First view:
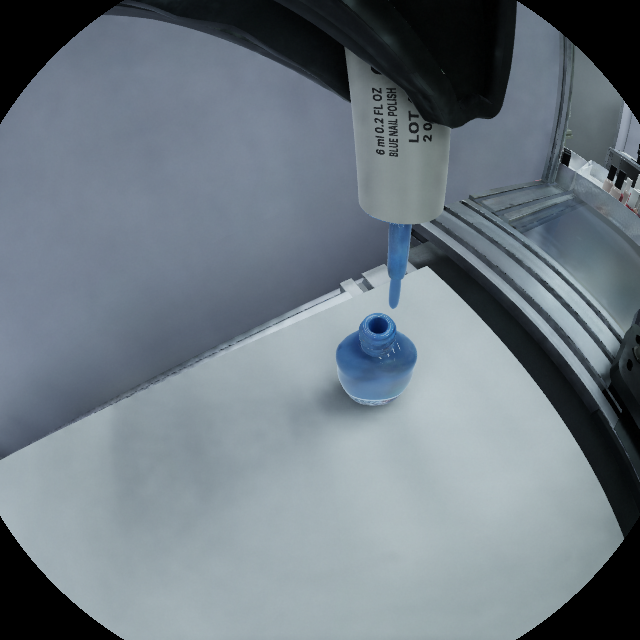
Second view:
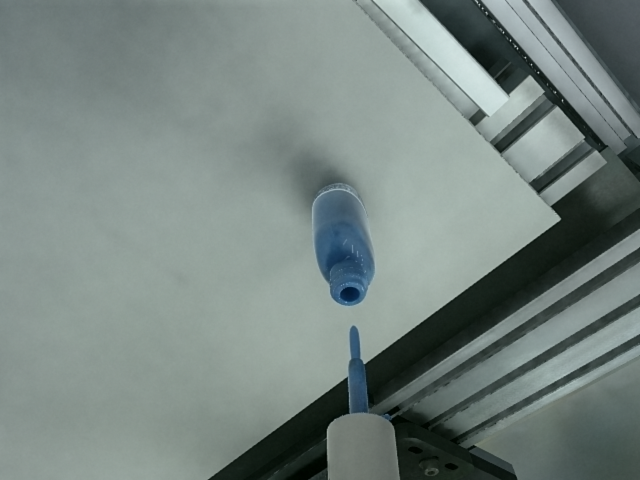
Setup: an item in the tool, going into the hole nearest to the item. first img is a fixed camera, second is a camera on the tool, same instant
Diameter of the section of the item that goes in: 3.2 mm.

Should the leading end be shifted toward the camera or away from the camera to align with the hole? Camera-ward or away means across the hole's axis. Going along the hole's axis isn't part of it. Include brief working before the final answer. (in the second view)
The second view: leading end at (353, 326), hole at (349, 294)
The first view: leading end at (393, 307), hole at (378, 325)
Let g be the gap along the axis, d the offset away from the second view's camera, and s the offset to the right in the second view
s ≈ 0.0 mm
In the second view it looks 10.0 mm out along the axis: 0.69 g + 0.73 d = 10.0
In the first view it looks 4.2 mm across the axis (right is positive): 0.99 d + 0.14 s = 4.2
Solving: g = 10.0 mm, d = 4.2 mm
=> Toward

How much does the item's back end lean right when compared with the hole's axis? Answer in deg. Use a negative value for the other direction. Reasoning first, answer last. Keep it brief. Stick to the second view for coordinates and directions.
Leading end at (353, 326)
30 mm back along its center line: (359, 415)
If it were straight, that would be at (364, 414)
The difference has a component of 4.7 px left
At about 3.91 px/mm, that's 4.7 / 3.91 = 1.2 mm
Its back end leans asin(1.2 / 30) = 2° that way, so its leading end points right
=> -2
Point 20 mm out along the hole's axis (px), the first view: (379, 281)
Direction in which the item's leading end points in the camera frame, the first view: [0.16, 0.56, 0.81]
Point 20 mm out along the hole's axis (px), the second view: (355, 342)
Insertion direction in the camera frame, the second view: [-0.03, -0.58, 0.81]
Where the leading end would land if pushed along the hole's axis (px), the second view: (350, 303)
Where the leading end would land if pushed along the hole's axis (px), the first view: (390, 327)

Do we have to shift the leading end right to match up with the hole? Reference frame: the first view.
No

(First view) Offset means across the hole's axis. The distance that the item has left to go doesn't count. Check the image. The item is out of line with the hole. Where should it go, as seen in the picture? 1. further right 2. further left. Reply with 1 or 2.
2
